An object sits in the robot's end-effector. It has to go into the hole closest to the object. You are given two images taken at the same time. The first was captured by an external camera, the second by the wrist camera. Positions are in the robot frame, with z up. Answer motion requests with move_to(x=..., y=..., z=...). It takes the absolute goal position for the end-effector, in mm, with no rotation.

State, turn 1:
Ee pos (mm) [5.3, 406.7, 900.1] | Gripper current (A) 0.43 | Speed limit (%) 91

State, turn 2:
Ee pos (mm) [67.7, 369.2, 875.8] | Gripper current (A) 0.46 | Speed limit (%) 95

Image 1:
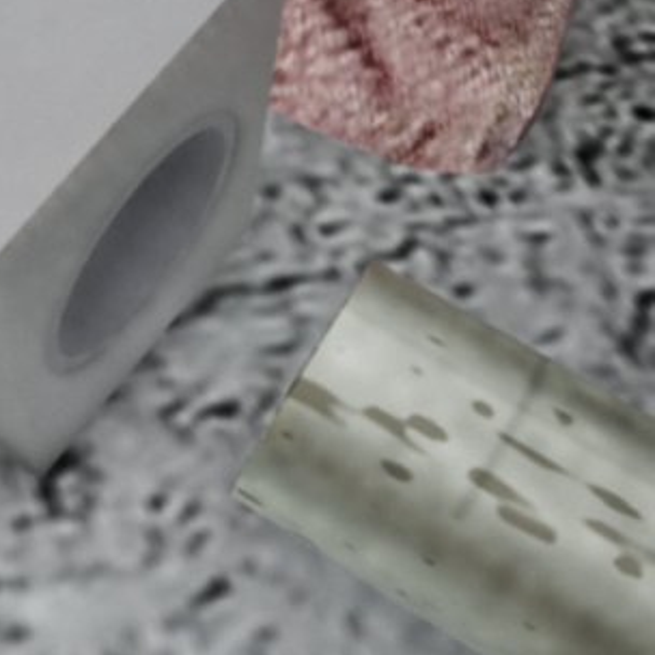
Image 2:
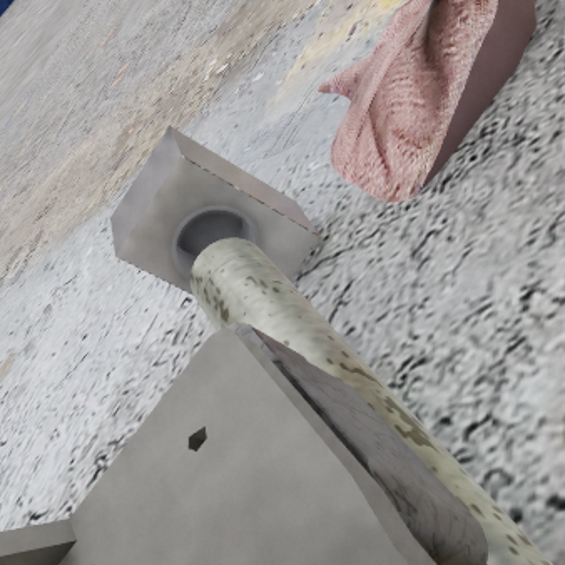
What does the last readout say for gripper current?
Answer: 0.46 A
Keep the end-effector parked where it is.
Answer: move_to(x=67.7, y=369.2, z=875.8)
